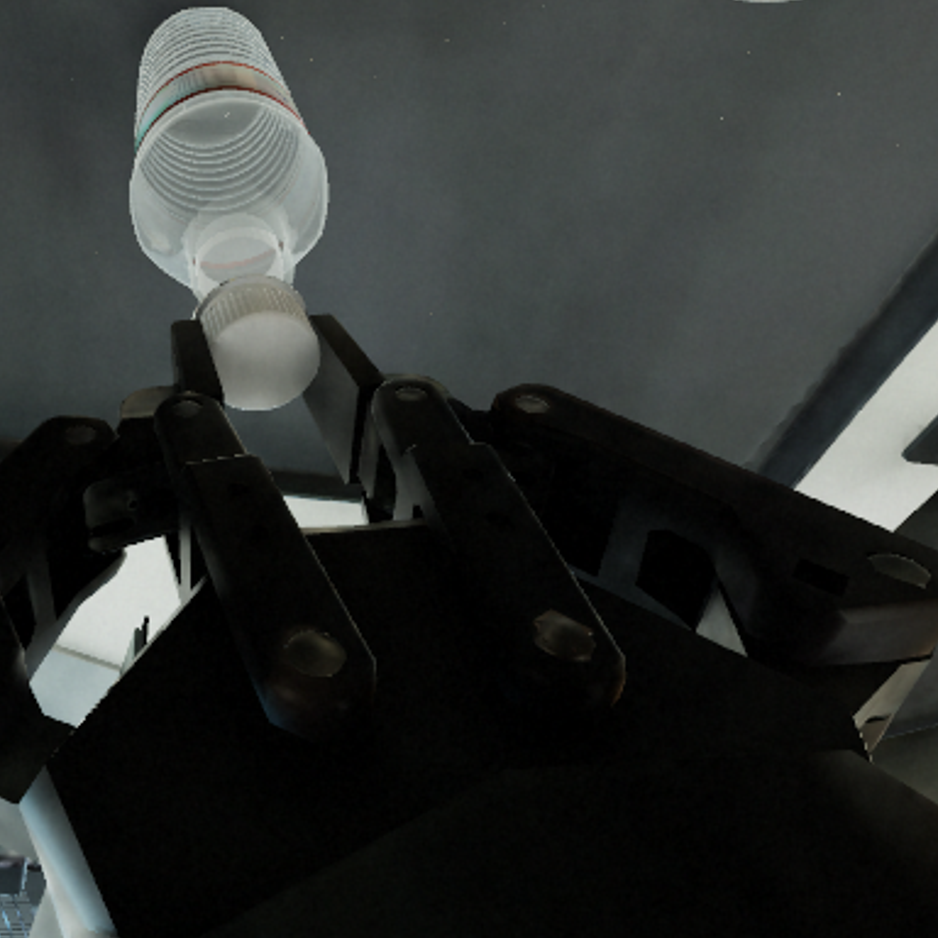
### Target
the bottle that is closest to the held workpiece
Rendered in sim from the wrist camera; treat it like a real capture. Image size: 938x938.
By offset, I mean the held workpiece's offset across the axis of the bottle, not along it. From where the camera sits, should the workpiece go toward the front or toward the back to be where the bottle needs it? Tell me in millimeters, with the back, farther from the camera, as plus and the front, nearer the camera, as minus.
-1.2 mm
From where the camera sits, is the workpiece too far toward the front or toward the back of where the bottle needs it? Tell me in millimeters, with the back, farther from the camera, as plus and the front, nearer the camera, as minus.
+1.2 mm
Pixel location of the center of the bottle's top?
(240, 276)
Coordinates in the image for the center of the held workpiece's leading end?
(248, 326)
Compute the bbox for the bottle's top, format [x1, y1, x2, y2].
[196, 236, 284, 313]
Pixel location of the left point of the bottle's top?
(197, 283)
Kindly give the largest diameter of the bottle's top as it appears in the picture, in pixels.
88
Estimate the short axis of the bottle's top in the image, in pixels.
76
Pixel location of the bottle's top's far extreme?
(246, 312)
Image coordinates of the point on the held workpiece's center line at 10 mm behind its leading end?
(257, 349)
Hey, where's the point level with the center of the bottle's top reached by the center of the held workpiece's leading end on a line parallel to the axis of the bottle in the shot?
(241, 280)
